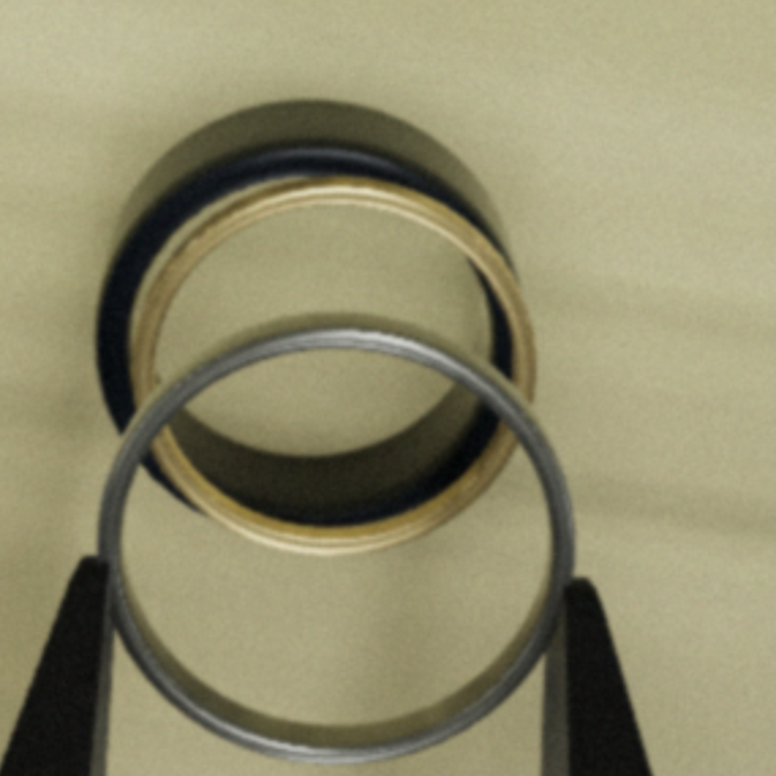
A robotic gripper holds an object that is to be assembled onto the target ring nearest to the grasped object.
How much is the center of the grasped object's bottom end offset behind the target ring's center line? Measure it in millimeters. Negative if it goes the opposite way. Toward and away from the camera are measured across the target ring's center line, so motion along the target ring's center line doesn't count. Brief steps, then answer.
Leading end at [336, 533], target ring at [335, 378]
Gap along the axis ≈ 22.9 mm
Pushed straight on, it lands at [326, 330]
Its miss has a component of 49.3 px toward the viewer
Scale that way ≈ 17.57 px/mm
Offset = 49.3 / 17.57 = 2.8 mm
Answer: -2.8
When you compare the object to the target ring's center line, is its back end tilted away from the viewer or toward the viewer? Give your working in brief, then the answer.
If it were straight, the object would be seen about 28° from end-on
It's seen about 23° from end-on
Its back end leans 28 - 23 = 5° toward the viewer, so its leading end points away from the viewer
Answer: toward
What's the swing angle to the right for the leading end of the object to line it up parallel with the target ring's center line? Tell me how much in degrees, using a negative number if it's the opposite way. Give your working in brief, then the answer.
Leading end at [336, 533]
10 mm back along its center line: [336, 629]
If it were straight, that would be at [342, 646]
The difference has a component of 4.9 px to the left
At about 24.35 px/mm, that's 4.9 / 24.35 = 0.2 mm
Its back end leans asin(0.2 / 10) = 1° that way, so its leading end points to the right
Answer: -1
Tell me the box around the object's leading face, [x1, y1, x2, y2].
[100, 308, 571, 742]
